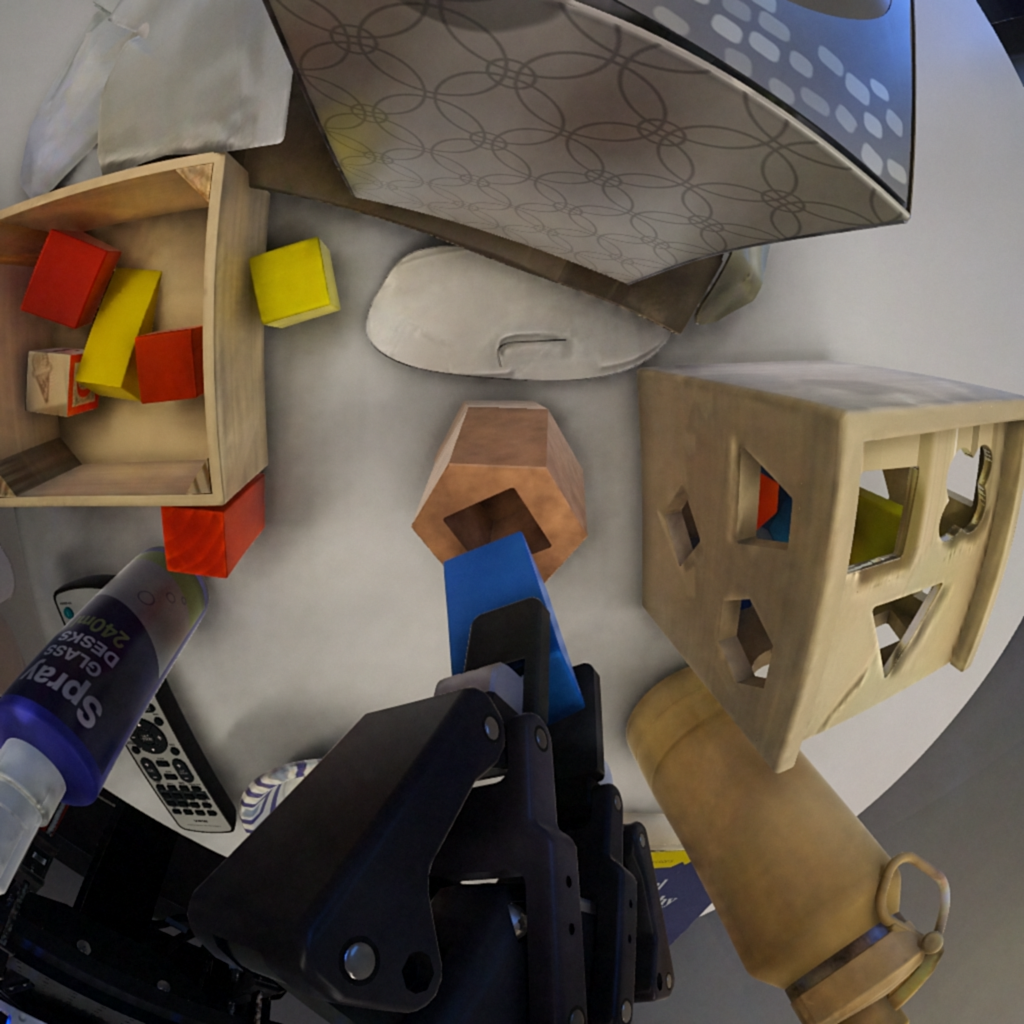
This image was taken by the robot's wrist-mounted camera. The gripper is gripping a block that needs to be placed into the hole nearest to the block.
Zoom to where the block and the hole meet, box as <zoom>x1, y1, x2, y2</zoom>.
<zoom>360, 440, 680, 760</zoom>
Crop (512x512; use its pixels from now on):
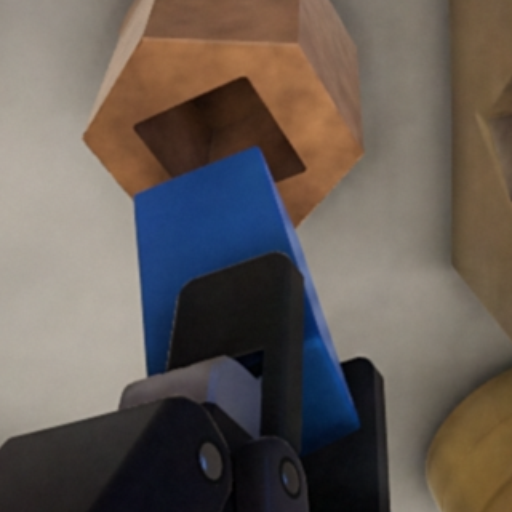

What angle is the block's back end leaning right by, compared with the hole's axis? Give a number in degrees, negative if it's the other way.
11

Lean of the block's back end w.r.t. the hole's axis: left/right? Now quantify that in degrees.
11° right

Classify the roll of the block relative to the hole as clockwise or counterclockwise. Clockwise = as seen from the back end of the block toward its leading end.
Clockwise

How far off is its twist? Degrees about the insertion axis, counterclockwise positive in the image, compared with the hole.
-10

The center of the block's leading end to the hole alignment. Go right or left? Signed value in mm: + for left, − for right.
1.8

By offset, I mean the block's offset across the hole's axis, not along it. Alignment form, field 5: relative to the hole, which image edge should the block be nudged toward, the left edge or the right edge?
Left edge

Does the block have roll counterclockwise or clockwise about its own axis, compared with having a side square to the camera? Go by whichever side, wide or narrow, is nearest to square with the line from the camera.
Counterclockwise

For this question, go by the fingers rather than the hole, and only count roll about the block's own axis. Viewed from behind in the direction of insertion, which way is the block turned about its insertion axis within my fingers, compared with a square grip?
Clockwise

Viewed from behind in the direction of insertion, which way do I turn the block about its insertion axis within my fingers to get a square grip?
Anticlockwise

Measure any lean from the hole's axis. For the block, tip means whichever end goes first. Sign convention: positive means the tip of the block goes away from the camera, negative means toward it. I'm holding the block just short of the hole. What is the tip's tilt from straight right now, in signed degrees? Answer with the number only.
9

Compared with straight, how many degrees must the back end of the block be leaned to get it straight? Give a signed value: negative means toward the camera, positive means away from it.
+9°

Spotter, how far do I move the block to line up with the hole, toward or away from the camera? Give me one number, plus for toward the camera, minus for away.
+7.4 mm

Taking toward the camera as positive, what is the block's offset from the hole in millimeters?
-7.4 mm
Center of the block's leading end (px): (218, 217)
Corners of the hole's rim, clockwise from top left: (130, 125), (245, 74), (309, 170), (198, 212)
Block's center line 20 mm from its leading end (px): (229, 274)
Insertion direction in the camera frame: [0.08, -0.59, 0.80]
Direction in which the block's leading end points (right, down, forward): [-0.14, -0.49, 0.86]
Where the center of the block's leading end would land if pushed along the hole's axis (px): (224, 172)
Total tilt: 14°
